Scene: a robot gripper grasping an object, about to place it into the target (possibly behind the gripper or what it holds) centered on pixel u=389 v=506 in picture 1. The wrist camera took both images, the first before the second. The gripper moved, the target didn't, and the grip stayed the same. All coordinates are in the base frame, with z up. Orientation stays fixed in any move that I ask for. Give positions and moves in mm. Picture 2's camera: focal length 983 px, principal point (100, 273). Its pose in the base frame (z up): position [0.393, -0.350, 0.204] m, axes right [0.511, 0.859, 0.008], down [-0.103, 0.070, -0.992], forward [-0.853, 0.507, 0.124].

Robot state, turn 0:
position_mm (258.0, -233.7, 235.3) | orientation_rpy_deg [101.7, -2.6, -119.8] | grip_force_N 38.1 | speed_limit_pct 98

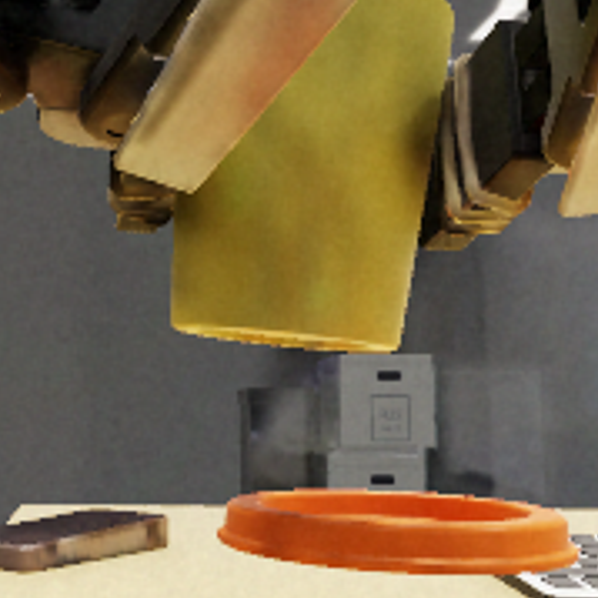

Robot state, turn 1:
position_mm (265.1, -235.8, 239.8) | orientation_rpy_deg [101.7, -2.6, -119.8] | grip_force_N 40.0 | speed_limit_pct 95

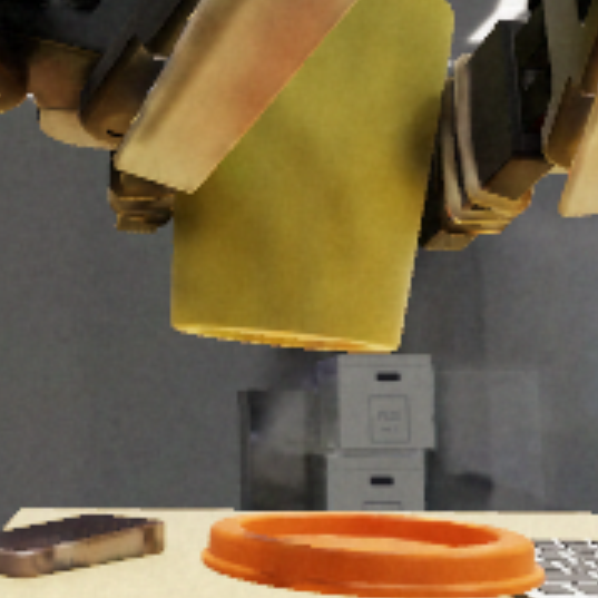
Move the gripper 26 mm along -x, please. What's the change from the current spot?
(-26.0, 0.0, 0.0)
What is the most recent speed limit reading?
95%
